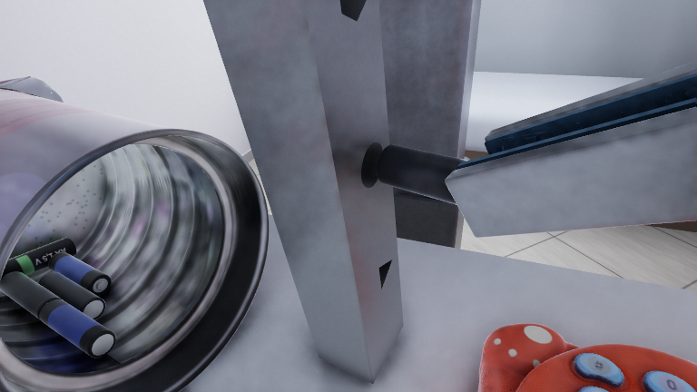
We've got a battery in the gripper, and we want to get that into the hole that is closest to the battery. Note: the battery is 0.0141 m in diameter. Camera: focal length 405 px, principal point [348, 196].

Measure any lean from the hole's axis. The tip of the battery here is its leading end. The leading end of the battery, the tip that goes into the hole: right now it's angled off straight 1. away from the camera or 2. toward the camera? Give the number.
1
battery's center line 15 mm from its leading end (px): [421, 172]
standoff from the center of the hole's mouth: 2.9 mm
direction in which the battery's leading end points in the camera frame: [-0.78, -0.25, 0.58]
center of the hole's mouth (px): [372, 165]
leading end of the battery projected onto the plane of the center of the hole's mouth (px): [377, 161]
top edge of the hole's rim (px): [377, 141]
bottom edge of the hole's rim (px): [367, 188]
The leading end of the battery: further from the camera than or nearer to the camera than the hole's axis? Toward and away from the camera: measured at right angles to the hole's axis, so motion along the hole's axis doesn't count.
further
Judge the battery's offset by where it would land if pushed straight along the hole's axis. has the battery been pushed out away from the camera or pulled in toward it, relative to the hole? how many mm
pushed out away from the camera, 3.0 mm
